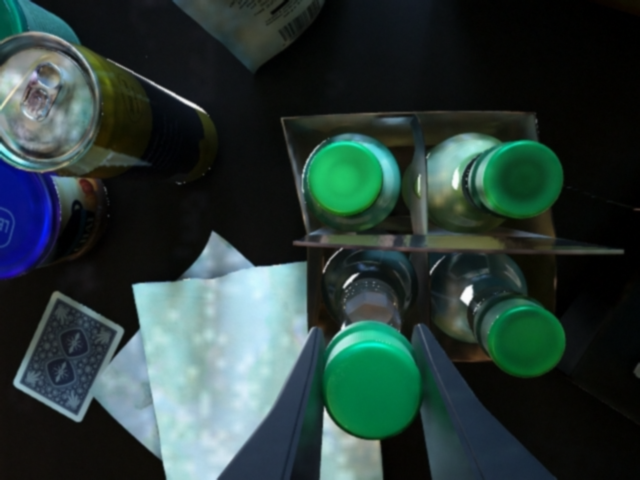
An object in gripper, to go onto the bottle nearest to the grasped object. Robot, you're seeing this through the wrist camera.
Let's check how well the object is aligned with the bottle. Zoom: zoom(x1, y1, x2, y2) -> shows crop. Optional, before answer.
zoom(270, 230, 460, 420)
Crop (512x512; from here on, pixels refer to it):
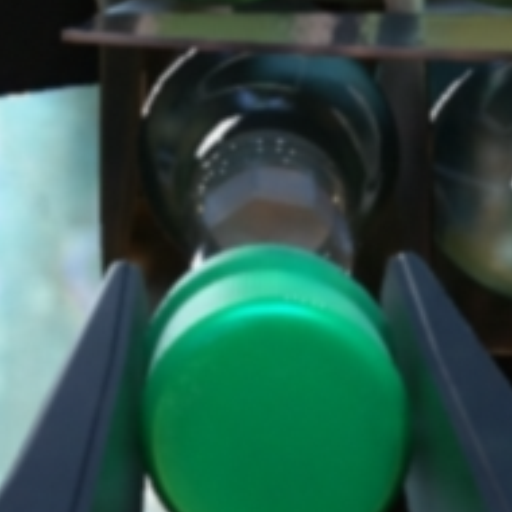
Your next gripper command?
Tilt the object's tail end 2 degrees away from the camera, pivoting on its leading end. Shift the object 0.2 cm towards the camera. Then push it straight on.
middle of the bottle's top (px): (271, 266)
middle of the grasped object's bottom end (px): (267, 363)
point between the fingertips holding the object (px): (252, 276)
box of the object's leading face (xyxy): [146, 243, 390, 481]
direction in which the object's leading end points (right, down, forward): [0.08, -0.07, 0.99]
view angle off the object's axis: 19 degrees
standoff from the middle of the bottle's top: 2.9 cm
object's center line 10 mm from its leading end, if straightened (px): (268, 402)
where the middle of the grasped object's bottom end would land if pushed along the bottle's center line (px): (265, 278)
